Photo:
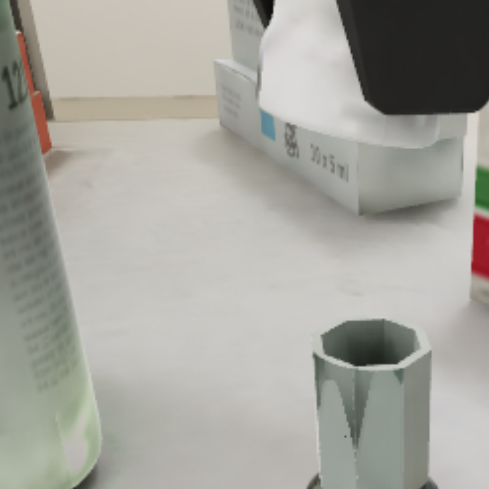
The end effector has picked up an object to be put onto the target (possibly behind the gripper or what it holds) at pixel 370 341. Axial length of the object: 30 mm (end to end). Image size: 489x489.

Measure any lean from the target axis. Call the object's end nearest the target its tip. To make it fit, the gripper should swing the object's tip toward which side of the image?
Right

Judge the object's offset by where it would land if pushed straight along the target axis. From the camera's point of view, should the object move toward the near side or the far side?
Toward the far side.

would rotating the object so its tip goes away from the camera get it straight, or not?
yes

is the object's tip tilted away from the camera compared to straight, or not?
no

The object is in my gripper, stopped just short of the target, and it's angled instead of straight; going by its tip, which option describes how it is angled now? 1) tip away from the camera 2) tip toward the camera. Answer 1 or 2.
2

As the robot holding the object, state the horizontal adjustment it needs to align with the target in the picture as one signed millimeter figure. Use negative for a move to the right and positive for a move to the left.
-2.4 mm

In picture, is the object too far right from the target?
No
